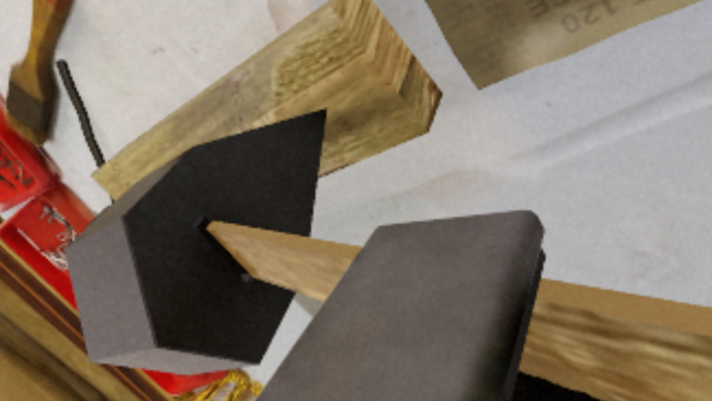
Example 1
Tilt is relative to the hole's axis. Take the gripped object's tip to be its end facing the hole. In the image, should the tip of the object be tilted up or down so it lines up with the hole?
down
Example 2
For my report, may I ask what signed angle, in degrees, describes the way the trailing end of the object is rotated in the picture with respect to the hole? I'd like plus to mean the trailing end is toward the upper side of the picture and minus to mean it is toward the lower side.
-14°
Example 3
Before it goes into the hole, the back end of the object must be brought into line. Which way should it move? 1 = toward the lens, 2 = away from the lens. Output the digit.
2
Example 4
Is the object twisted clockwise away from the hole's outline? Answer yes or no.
No
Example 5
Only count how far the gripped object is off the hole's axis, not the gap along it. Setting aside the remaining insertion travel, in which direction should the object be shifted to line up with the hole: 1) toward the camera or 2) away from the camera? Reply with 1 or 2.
2
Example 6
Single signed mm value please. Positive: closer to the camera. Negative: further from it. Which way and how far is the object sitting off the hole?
2.2
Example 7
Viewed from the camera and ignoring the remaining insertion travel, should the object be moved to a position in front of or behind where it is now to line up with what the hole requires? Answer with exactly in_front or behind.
behind
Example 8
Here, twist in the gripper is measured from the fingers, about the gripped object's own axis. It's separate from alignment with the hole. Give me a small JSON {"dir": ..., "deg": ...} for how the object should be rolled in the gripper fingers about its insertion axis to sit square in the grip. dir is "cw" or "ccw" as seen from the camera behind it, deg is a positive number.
{"dir": "cw", "deg": 8}
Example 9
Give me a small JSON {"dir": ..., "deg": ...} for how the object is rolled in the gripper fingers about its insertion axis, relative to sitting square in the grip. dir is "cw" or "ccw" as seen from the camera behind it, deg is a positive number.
{"dir": "ccw", "deg": 8}
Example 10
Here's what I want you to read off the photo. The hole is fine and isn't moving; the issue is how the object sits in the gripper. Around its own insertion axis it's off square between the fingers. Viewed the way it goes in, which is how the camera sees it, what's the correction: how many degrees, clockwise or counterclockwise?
8 degrees clockwise
